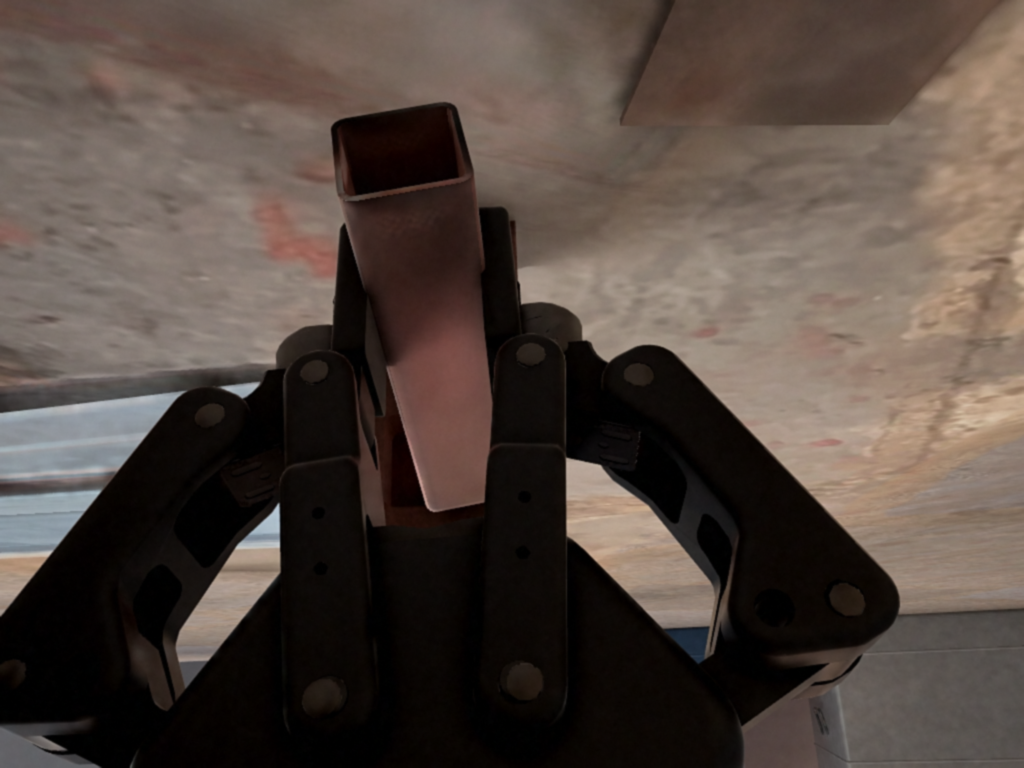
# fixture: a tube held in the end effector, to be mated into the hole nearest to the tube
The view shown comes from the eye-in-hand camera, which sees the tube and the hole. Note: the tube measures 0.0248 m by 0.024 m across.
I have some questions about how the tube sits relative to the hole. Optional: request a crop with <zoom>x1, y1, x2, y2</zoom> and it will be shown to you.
<zoom>230, 160, 670, 600</zoom>
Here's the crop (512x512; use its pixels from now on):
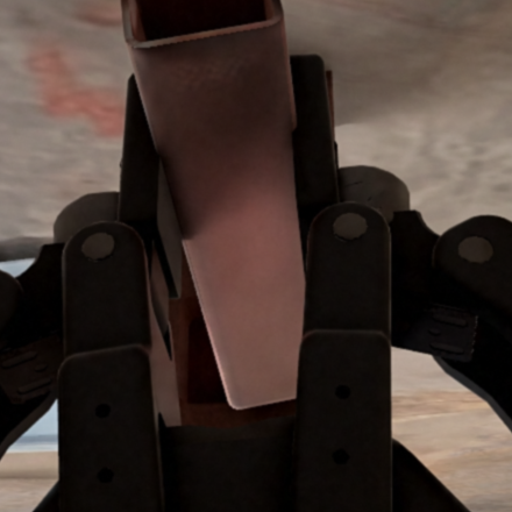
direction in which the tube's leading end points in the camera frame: [0.06, 0.61, 0.79]
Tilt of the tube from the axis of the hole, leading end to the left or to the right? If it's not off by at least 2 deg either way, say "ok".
right
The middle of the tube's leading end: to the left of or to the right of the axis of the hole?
right
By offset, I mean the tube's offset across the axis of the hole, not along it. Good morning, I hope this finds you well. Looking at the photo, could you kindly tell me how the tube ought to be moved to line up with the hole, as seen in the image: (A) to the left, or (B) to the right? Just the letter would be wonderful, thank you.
A
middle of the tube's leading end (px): [271, 358]
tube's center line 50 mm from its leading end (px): [245, 225]
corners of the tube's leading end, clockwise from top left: [216, 326], [311, 307], [330, 391], [229, 412]
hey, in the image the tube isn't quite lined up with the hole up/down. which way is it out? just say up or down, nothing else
down
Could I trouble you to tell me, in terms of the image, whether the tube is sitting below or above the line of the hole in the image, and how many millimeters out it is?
Below, 3.9 mm
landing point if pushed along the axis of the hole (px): [272, 362]
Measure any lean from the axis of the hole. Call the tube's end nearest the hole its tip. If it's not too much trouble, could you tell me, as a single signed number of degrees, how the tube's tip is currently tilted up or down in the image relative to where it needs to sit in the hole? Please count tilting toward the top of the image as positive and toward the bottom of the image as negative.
-17.9°
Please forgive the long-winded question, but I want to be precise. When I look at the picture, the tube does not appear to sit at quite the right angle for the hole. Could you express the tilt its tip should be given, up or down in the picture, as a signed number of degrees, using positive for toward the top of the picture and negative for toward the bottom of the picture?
+17.9°
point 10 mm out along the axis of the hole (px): [229, 336]
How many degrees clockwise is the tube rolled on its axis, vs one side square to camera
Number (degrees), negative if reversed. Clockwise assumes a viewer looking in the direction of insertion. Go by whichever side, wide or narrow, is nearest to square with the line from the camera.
0.6
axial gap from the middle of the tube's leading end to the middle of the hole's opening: 4.8 mm
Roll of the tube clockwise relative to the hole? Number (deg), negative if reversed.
-9.6
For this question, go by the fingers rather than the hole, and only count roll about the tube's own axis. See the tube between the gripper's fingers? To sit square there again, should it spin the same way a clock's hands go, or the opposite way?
It should spin the same way as a clock's hands, by 6.9°.
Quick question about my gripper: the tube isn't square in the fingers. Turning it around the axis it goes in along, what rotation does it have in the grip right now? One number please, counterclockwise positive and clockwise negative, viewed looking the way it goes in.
6.9°
